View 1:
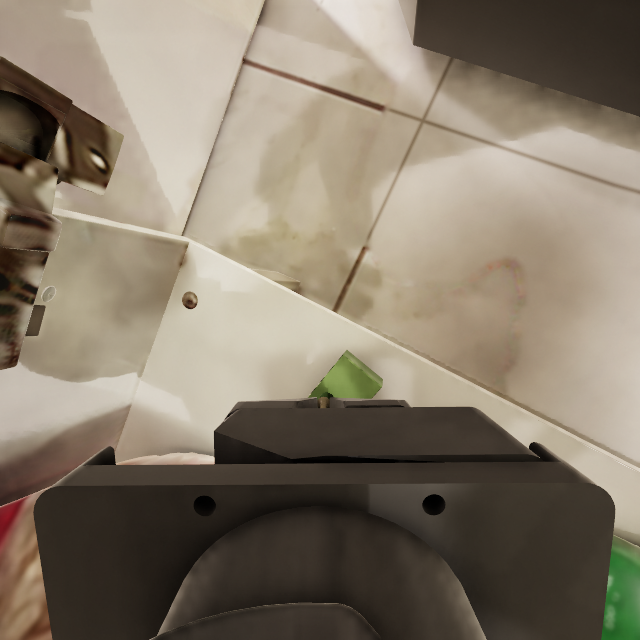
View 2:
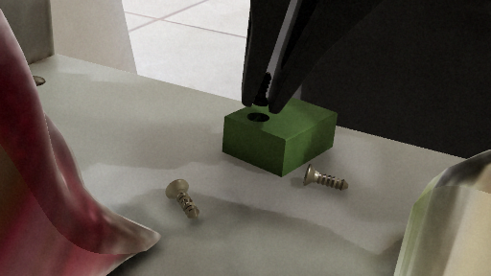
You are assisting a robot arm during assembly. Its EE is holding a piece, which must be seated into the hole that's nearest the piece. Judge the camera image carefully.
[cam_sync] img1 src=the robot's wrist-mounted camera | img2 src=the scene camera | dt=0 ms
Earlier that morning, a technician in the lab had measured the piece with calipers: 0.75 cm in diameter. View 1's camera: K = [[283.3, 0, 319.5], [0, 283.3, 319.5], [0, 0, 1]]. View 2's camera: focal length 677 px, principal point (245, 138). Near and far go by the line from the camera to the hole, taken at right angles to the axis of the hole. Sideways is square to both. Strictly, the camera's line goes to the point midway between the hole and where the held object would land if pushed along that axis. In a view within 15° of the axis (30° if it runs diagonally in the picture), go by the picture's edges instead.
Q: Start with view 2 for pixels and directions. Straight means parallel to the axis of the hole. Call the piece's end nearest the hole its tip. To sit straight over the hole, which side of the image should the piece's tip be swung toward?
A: Right
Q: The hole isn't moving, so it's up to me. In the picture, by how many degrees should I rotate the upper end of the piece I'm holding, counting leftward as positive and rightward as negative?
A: 13°
